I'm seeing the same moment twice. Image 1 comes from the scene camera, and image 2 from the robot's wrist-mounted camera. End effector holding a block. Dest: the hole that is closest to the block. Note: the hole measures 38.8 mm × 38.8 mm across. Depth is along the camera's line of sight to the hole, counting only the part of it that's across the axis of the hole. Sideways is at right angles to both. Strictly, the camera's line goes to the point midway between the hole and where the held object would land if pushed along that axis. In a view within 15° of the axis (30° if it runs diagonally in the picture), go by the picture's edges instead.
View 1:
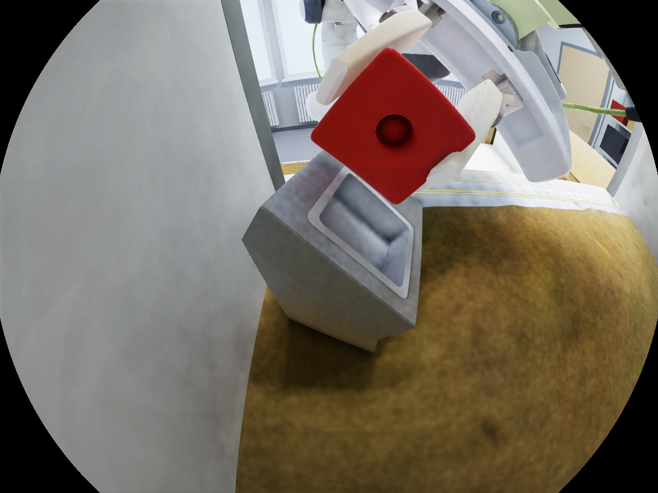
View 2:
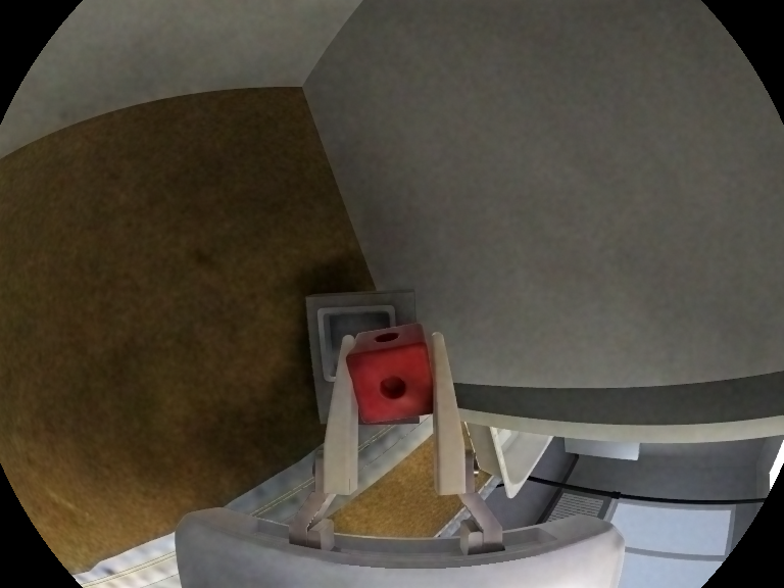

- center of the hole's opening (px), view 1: [373, 223]

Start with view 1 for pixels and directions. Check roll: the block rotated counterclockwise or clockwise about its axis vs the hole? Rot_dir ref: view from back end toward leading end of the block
counterclockwise
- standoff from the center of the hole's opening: 15 mm
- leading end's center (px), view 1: [357, 156]
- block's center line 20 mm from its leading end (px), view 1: [396, 115]

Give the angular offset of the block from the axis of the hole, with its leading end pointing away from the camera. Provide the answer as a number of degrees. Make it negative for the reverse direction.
-5.2
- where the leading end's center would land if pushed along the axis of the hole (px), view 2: [395, 350]
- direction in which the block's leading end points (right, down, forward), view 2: [0.04, -0.17, 0.98]

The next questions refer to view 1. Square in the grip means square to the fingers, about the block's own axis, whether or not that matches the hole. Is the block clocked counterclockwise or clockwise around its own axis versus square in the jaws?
counterclockwise

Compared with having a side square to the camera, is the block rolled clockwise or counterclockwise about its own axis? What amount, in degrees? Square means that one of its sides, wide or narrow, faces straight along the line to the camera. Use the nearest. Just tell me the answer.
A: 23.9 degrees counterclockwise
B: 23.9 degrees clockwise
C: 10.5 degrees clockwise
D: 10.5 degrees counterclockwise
D
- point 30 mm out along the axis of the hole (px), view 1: [433, 176]
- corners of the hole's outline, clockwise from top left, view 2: [322, 313], [389, 310], [392, 375], [328, 376]
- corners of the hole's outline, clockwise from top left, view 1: [349, 171], [409, 227], [401, 289], [316, 219]
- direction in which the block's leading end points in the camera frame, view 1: [-0.59, 0.53, 0.61]
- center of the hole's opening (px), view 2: [357, 345]
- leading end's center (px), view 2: [395, 357]
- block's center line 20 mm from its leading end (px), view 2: [393, 373]
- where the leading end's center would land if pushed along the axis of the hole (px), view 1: [333, 182]

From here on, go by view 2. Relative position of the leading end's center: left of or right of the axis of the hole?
right

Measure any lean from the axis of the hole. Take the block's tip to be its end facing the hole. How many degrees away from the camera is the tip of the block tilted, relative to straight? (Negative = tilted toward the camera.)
-5.0°

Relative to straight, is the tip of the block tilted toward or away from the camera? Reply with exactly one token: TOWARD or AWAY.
TOWARD
